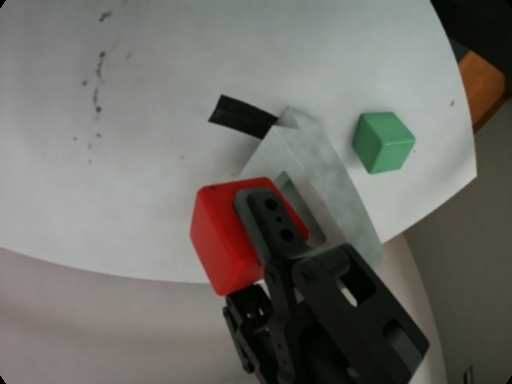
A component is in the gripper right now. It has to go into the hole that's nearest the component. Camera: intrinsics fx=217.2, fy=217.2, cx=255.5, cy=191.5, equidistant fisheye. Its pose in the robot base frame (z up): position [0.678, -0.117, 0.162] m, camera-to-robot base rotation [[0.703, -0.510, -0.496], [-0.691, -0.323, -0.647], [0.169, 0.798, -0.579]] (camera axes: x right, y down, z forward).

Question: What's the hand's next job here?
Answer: Tilt the component's rear end 2° toward the top of the picture and 5° nearer to the camera, pivoting on its leading end. Turn it 8° clockwise, as seen from its rear end. Then slide it straight in.
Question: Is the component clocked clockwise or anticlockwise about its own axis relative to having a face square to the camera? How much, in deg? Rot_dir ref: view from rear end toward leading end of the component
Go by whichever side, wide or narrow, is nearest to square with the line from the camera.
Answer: 25° anticlockwise
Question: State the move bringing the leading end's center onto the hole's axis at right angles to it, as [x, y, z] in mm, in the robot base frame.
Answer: [-0.4, -0.1, 0.0]
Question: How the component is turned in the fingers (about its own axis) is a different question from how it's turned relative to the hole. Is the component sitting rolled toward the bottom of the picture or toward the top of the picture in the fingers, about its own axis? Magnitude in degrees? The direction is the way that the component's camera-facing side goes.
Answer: 7° up
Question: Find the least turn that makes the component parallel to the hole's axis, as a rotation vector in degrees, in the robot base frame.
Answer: [-1, 1, -5]
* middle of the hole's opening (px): (281, 224)
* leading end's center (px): (274, 226)
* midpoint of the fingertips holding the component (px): (237, 224)
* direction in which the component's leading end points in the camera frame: [0.81, -0.16, 0.57]
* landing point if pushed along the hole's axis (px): (281, 224)
